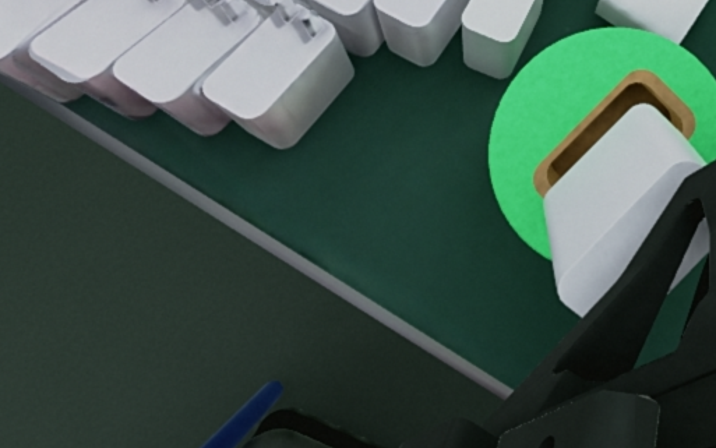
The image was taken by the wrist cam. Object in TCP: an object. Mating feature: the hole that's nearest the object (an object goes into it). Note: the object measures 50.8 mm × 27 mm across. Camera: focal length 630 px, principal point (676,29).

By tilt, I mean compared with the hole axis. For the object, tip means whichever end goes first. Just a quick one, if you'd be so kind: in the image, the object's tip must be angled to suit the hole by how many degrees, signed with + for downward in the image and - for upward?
+12°

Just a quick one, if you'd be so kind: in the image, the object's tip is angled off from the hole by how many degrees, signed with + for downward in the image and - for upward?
-12°

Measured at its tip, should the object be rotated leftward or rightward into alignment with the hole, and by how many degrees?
Rightward, 7°

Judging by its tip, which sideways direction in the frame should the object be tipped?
Right

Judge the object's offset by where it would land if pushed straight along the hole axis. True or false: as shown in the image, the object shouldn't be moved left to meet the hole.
True

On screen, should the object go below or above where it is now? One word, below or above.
above

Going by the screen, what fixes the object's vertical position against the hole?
Bring it higher
